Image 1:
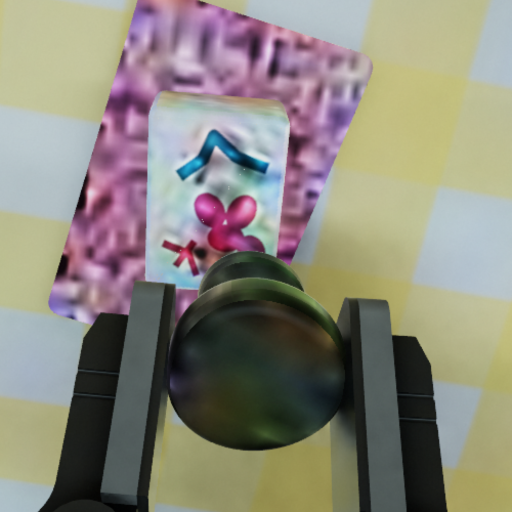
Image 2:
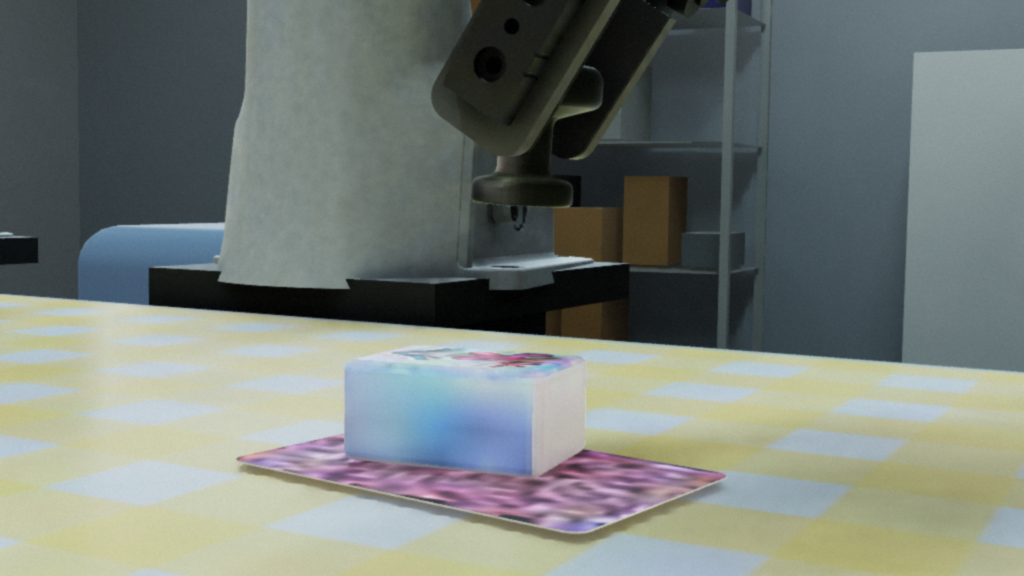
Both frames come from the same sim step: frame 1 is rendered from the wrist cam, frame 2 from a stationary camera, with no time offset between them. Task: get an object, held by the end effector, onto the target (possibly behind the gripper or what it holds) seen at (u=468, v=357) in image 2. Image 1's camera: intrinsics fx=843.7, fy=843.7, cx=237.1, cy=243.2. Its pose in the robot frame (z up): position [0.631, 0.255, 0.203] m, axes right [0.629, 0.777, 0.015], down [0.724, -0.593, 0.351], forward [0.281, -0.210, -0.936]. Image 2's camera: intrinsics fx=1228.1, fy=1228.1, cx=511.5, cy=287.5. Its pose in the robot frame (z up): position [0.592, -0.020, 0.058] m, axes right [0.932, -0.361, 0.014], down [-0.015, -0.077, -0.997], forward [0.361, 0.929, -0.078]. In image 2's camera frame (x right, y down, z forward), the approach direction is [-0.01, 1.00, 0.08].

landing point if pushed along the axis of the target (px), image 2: (518, 355)
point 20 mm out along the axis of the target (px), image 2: (469, 260)
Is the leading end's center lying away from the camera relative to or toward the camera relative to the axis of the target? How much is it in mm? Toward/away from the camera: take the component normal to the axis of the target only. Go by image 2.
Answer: 4.3 mm away
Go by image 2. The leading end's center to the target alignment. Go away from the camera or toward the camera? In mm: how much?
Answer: 4.3 mm toward
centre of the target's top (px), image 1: (214, 205)
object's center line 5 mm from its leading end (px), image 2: (522, 180)
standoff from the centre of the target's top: 31.5 mm
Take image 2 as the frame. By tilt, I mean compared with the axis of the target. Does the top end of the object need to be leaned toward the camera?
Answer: No
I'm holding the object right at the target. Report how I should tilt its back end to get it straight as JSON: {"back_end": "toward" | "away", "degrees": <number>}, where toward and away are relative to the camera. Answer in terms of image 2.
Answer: {"back_end": "away", "degrees": 2}
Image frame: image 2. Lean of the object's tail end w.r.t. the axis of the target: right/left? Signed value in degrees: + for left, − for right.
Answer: -2
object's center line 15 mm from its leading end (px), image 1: (253, 337)
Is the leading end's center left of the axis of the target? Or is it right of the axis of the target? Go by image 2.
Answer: right
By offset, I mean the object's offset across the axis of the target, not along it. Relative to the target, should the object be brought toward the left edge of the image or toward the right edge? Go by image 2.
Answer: It should be brought toward the left edge.
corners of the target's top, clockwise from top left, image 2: (341, 359), (408, 343), (589, 354), (539, 373)
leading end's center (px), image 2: (521, 204)
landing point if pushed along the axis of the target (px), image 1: (247, 241)
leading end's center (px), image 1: (251, 298)
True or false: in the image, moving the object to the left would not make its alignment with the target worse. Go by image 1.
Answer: True
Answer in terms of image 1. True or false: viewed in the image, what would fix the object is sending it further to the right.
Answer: False
